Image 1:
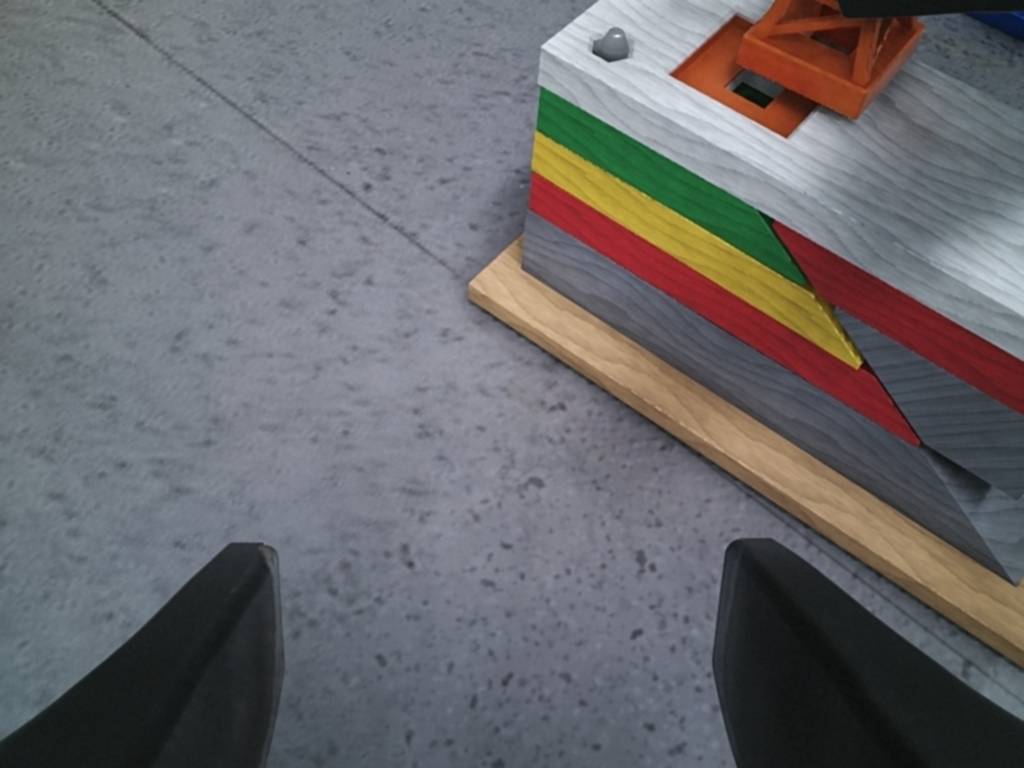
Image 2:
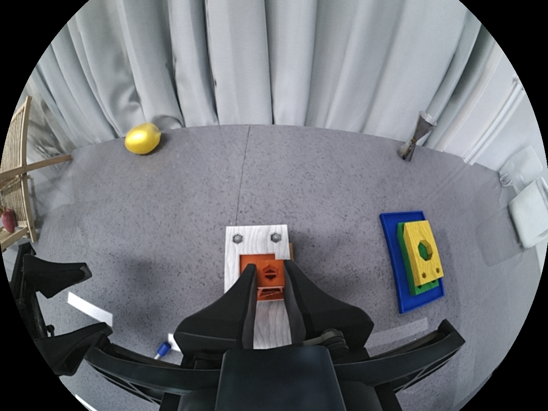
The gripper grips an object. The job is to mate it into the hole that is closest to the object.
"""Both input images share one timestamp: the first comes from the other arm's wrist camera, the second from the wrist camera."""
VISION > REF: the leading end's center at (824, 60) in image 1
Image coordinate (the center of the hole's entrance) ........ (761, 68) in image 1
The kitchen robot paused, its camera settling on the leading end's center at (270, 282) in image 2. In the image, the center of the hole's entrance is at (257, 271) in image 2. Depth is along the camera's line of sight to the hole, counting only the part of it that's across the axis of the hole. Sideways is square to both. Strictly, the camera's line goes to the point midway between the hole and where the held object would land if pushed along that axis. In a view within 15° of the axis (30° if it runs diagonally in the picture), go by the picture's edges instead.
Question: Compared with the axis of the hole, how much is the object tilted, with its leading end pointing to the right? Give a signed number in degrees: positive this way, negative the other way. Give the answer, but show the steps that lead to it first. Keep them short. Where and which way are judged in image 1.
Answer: Leading end at (824, 60)
10 mm back along its center line: (838, 22)
If it were straight, that would be at (839, 22)
The difference has a component of 1.4 px to the left
At about 4.66 px/mm, that's 1.4 / 4.66 = 0.3 mm
Its rear end leans asin(0.3 / 10) = 2° that way, so its leading end points to the right
Answer: 2

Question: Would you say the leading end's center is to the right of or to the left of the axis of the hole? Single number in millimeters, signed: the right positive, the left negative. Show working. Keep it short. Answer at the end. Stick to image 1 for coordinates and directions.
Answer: Leading end at (824, 60), hole at (761, 68)
Gap along the axis ≈ 2.0 mm
Pushed straight in, it lands at (822, 67)
Its miss has a component of 56.5 px to the right
Scale that way ≈ 4.45 px/mm
Offset = 56.5 / 4.45 = 12.7 mm
Answer: 12.7

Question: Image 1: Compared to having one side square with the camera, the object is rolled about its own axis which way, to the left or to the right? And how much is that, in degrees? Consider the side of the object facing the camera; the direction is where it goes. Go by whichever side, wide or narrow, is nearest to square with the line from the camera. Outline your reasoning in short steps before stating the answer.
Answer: Across its leading end, its midline runs from (767, 33) to (885, 88)
Square to the camera, that would run from (760, 42) to (890, 77)
So it's rolled about 16° to the left
Answer: Left, 16 deg

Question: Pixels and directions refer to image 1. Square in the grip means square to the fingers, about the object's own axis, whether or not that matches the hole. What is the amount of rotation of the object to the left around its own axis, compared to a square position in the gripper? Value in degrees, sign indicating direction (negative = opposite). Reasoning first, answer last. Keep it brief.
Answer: Across its leading end, its midline runs from (767, 33) to (885, 88)
Square in the fingers, that would run from (767, 32) to (884, 88)
So it's rolled about 1° to the right
Answer: -1

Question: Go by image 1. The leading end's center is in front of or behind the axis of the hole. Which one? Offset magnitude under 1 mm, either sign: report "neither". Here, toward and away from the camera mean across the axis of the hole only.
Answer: Behind
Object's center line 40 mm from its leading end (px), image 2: (270, 273)
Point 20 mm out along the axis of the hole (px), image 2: (256, 266)
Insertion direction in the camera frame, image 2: [-0.03, 0.50, 0.87]
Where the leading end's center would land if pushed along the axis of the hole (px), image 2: (270, 282)

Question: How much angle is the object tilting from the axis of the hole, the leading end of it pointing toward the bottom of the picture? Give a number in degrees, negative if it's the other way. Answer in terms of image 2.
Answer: 2
